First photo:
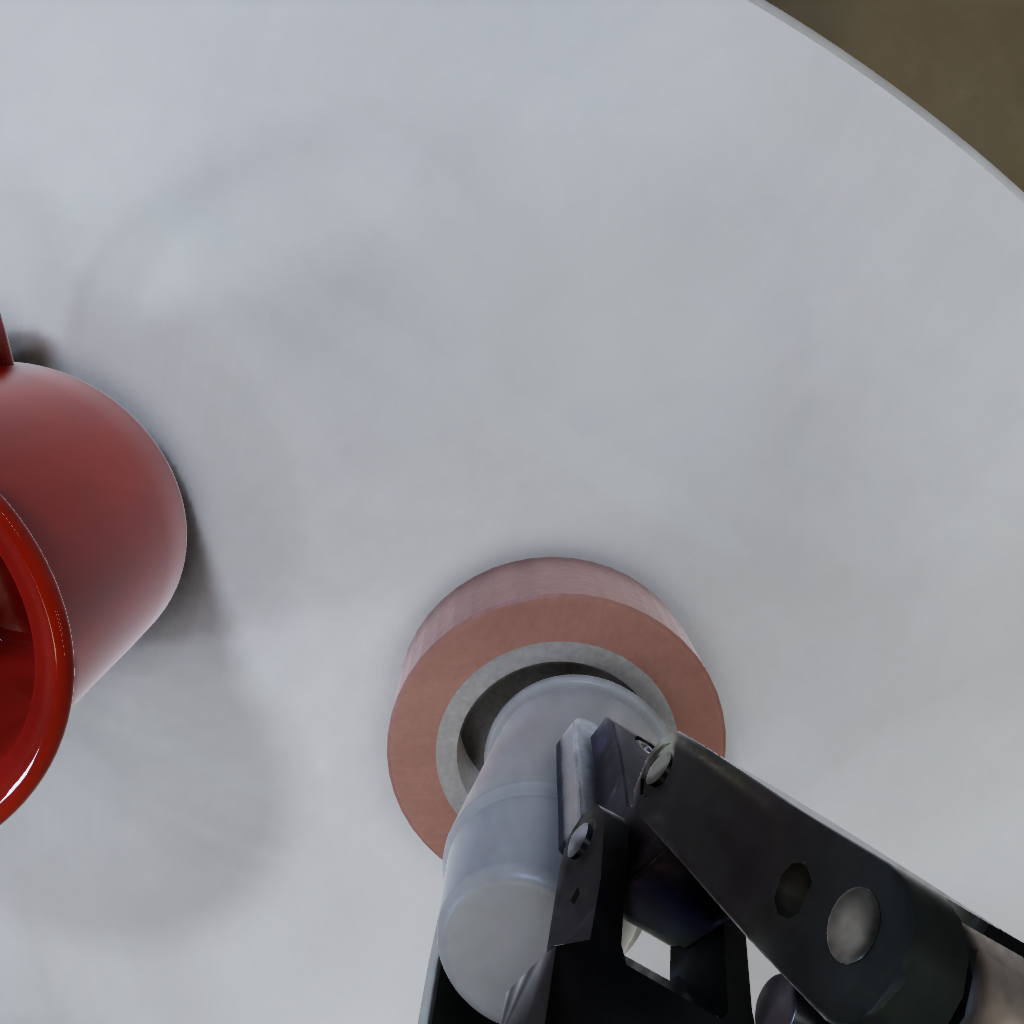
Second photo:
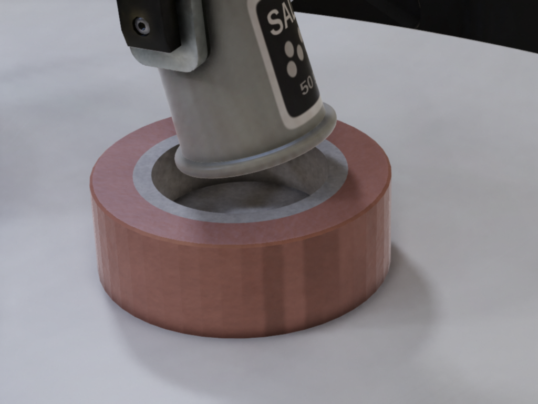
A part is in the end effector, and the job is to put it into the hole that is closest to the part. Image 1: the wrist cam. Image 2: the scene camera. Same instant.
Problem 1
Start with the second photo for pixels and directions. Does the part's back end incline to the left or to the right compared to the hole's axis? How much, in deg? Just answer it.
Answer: 14 degrees left
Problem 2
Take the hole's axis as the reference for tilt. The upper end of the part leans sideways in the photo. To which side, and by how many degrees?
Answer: Left, 14°
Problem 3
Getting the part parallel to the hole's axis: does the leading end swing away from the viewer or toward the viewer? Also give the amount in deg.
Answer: 8 degrees away
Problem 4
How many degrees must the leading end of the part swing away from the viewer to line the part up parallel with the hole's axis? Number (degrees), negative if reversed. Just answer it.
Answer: 8
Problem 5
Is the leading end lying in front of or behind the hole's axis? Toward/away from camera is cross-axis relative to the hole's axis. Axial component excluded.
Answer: behind
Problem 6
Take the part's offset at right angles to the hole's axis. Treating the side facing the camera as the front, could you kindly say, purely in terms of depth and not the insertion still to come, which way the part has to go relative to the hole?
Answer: Toward the front
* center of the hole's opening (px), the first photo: (557,753)
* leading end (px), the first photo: (581,765)
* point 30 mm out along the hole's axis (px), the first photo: (568,829)
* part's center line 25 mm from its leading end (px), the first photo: (564,815)
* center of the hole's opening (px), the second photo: (240,169)
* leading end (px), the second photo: (257,145)
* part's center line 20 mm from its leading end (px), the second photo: (237,78)
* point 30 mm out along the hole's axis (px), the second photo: (236,71)
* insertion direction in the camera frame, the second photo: [0.03, 0.88, 0.48]
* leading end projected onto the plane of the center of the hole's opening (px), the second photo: (258,167)
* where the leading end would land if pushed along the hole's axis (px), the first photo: (578,750)
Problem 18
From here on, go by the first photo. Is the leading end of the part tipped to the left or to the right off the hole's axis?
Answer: right
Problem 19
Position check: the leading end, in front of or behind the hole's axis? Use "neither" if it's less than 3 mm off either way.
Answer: neither
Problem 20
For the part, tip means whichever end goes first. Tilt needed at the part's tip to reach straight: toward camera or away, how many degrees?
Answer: Toward, 10°
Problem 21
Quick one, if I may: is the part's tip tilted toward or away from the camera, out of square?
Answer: Away
